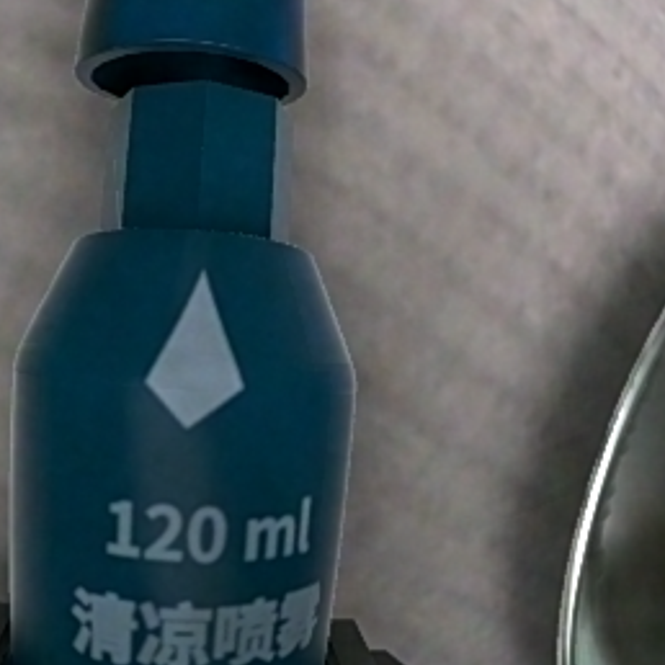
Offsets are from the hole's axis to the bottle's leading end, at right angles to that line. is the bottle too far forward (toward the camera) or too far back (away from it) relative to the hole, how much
too far back, 2.5 mm
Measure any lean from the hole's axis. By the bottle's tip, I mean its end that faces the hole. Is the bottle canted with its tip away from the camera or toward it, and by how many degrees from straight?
Tip away from the camera, 5.8°
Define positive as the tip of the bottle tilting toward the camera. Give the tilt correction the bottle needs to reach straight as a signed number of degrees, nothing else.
5.8
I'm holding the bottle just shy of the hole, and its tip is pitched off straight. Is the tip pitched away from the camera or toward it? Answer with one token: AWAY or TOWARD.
AWAY
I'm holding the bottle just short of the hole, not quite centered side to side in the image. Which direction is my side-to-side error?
Rightward.
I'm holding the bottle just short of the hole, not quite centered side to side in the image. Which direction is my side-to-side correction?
Leftward.
